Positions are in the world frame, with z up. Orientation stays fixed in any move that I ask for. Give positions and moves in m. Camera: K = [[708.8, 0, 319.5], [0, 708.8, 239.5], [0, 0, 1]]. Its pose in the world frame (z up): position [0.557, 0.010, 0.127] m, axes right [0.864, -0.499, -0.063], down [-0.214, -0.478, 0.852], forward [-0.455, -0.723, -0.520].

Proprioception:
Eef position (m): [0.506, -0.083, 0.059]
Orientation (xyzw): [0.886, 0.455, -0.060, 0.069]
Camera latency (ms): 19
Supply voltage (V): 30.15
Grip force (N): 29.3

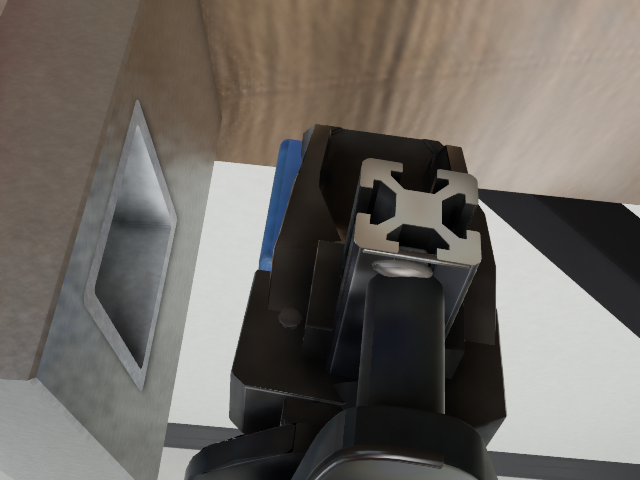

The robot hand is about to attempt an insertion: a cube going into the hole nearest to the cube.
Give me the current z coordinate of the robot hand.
0.059
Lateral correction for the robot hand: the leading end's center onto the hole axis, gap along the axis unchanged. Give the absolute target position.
[0.506, -0.083, 0.059]
